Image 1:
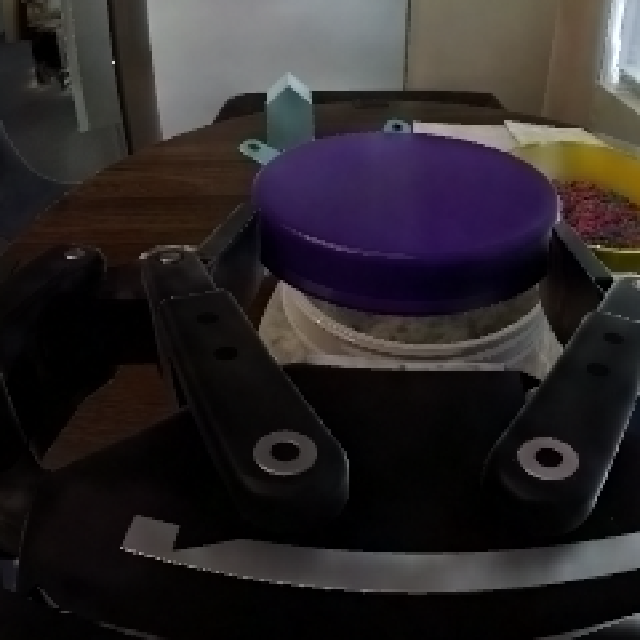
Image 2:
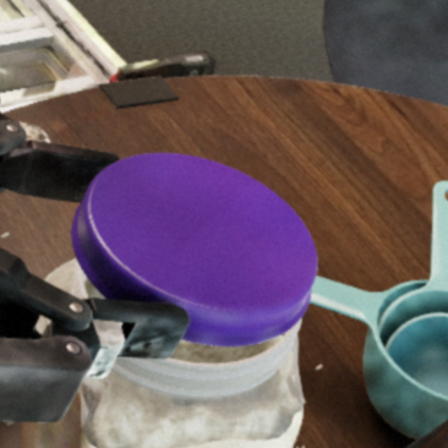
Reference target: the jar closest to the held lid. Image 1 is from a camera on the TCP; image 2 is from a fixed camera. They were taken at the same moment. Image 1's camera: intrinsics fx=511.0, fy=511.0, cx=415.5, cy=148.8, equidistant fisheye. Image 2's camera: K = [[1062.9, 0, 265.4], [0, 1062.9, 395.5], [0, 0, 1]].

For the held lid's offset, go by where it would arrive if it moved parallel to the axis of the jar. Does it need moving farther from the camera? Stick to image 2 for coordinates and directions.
No.

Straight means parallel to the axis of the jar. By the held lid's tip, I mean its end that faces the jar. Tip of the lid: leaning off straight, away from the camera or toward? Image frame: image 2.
Toward

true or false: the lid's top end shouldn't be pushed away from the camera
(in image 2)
true

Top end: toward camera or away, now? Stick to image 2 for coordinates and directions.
away

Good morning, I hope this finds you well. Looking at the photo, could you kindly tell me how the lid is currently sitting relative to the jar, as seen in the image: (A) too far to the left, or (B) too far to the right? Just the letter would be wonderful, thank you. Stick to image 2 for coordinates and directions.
A

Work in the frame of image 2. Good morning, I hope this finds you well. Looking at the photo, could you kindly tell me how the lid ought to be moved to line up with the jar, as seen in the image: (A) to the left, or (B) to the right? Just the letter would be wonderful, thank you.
B

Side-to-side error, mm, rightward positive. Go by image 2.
-1.8 mm

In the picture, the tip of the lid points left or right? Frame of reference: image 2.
left
